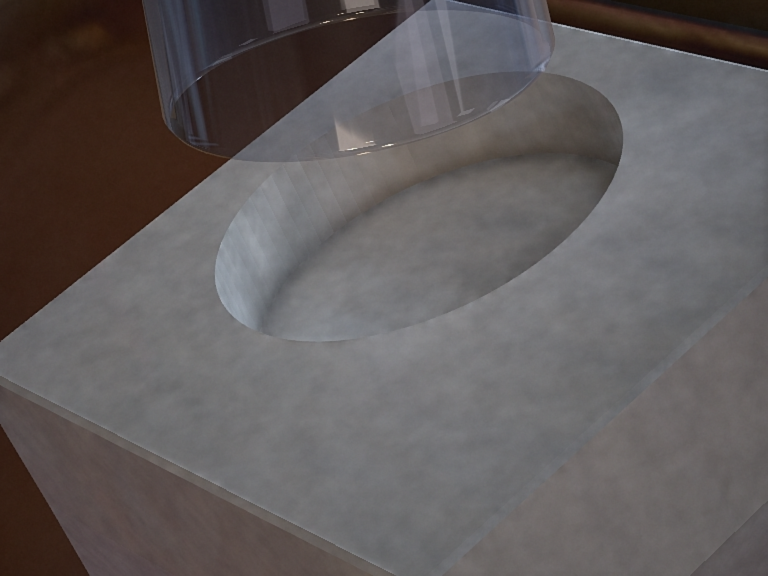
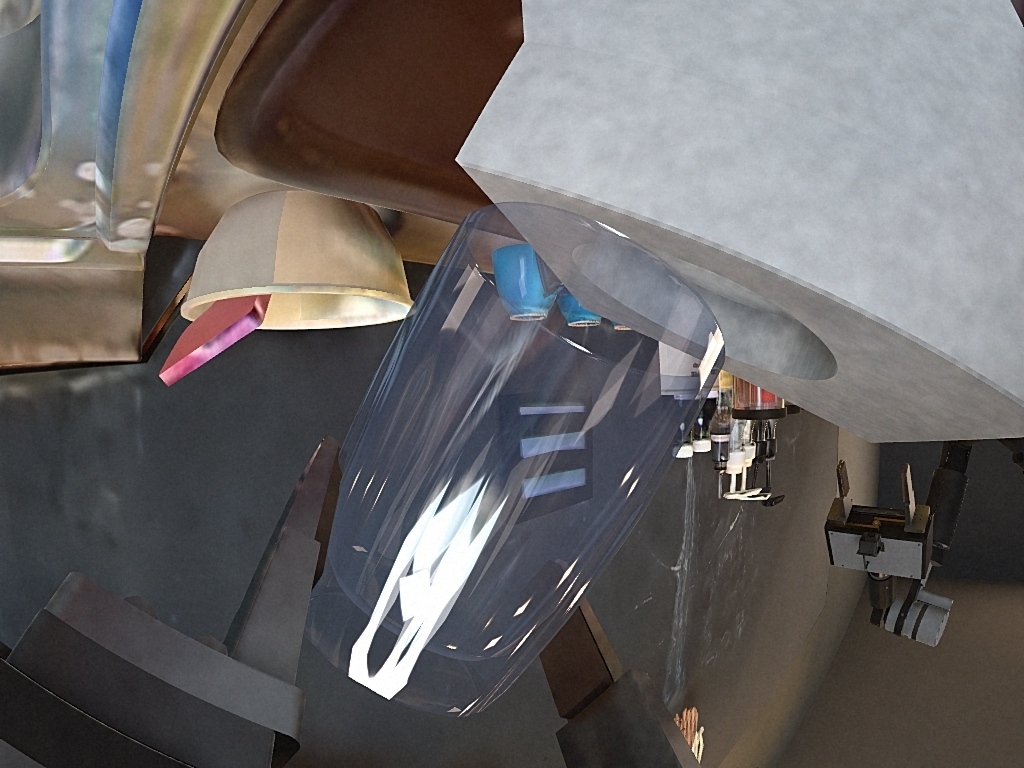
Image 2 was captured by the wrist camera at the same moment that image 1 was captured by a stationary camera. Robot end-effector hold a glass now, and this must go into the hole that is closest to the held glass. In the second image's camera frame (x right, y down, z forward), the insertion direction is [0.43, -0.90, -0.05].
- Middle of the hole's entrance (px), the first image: (415, 199)
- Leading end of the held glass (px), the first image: (359, 81)
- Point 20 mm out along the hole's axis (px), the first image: (375, 113)
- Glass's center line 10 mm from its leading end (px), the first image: (349, 34)
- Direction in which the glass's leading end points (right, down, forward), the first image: [0.18, 0.89, 0.42]
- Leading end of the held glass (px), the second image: (588, 300)
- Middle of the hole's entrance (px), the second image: (702, 317)
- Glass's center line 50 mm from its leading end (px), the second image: (495, 467)
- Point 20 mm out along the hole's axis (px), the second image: (674, 381)
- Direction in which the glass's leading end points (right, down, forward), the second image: [0.49, -0.85, 0.19]
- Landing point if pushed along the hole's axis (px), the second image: (605, 263)
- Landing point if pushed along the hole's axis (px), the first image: (380, 127)

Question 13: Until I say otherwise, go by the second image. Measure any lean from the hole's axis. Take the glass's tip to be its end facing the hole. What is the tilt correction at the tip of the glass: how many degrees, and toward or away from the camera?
14° toward the camera

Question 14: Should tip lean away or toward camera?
toward

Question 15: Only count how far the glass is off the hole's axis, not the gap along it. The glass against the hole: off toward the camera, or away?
toward the camera

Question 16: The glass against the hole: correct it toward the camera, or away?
away

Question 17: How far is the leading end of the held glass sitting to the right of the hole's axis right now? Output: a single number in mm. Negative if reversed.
-30.4

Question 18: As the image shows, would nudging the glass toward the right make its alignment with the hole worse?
No

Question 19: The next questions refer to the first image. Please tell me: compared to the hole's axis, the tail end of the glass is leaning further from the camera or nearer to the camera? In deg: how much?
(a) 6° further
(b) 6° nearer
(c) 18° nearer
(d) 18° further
a

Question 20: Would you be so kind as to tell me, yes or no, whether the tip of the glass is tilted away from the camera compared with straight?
No
